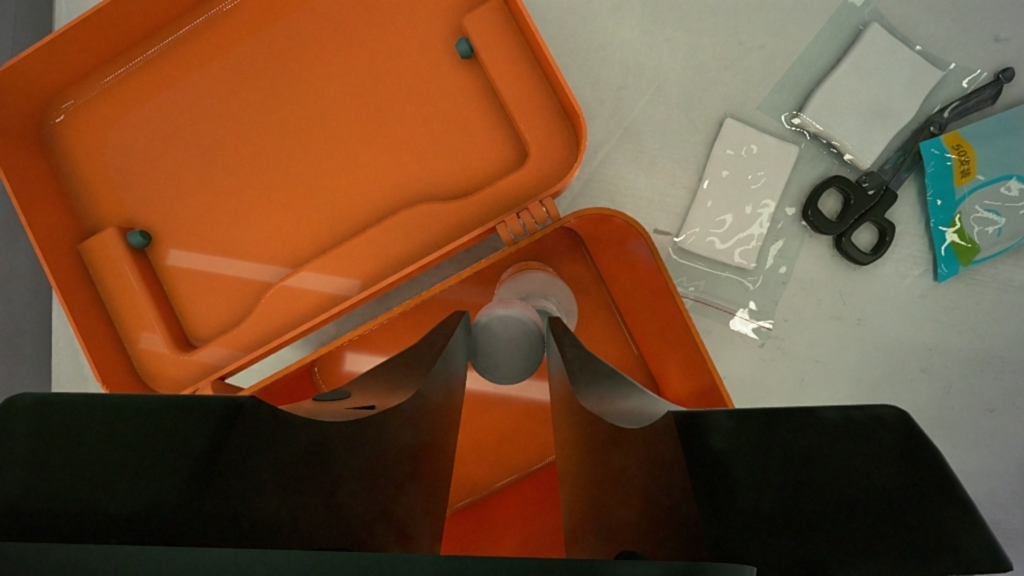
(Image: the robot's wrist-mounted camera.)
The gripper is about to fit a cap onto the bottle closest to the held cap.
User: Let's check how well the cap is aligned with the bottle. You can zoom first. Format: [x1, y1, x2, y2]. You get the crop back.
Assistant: [390, 230, 600, 440]
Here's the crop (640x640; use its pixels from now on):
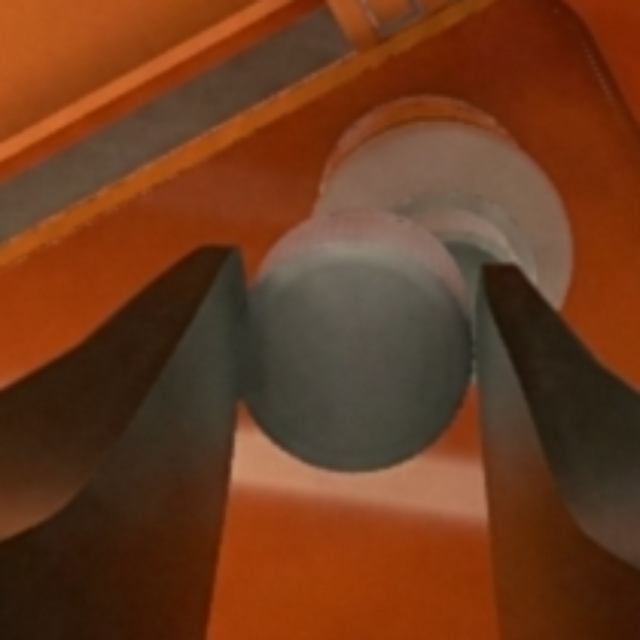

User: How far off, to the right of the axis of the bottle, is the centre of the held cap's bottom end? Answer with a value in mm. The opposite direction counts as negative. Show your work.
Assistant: Leading end at (359, 317), bottle at (451, 309)
Gap along the axis ≈ 18.6 mm
Pushed straight on, it lands at (360, 284)
Its miss has a component of 91.1 px to the left
Scale that way ≈ 7.08 px/mm
Offset = 91.1 / 7.08 = 12.9 mm
Answer: -12.9

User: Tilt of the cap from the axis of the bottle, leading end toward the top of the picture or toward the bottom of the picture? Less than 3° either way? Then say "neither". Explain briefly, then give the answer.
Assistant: Leading end at (359, 317)
20 mm back along its center line: (352, 360)
If it were straight, that would be at (356, 361)
The difference has a component of 1.3 px toward the top of the picture
At about 8.69 px/mm, that's 1.3 / 8.69 = 0.1 mm
Its back end leans asin(0.1 / 20) = 0° that way
Answer: neither

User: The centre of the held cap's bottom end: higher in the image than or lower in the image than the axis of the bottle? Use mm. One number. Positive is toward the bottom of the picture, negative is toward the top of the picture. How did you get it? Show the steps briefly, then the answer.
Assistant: Leading end at (359, 317), bottle at (451, 309)
Gap along the axis ≈ 18.6 mm
Pushed straight on, it lands at (360, 284)
Its miss has a component of 25.4 px toward the top of the picture
Scale that way ≈ 6.91 px/mm
Offset = 25.4 / 6.91 = 3.7 mm
Answer: -3.7

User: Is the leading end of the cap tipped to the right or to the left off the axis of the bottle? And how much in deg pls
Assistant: Right, 1°

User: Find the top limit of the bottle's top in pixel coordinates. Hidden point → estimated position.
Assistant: (452, 229)

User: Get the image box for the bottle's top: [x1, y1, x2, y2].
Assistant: [370, 230, 532, 387]

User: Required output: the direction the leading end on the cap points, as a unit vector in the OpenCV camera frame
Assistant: [0.03, -0.13, 0.99]

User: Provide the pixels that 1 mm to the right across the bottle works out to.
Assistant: 7.1

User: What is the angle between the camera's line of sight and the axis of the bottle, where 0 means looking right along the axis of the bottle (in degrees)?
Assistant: 14°

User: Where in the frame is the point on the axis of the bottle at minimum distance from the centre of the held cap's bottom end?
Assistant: (460, 345)
